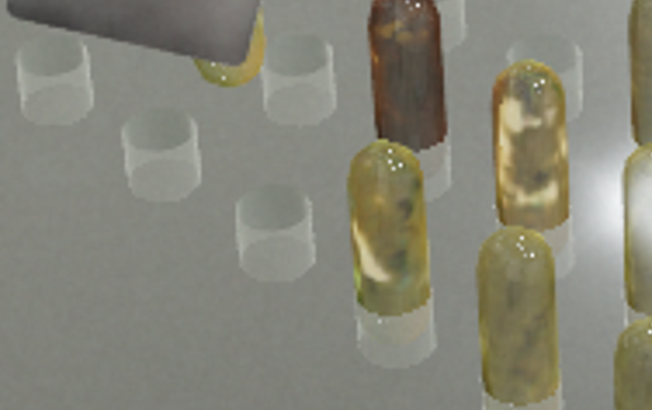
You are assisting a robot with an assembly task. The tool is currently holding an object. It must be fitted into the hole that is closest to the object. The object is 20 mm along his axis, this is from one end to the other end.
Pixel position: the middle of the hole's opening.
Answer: x=272, y=207
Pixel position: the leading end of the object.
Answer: x=232, y=81
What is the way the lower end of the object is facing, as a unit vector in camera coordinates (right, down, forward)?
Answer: [0.11, 0.83, 0.54]
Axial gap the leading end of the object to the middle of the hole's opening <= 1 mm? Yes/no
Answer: No
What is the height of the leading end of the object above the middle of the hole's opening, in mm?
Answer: 12.9
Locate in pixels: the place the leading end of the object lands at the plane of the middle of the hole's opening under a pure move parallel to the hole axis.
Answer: x=244, y=205
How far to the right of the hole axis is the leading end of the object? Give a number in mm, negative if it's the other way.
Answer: -2.3
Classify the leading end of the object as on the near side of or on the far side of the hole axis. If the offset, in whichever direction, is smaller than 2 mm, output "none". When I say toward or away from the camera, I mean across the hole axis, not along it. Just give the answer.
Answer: none
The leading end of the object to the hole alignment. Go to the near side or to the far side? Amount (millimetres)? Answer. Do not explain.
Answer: 0.6 mm to the near side
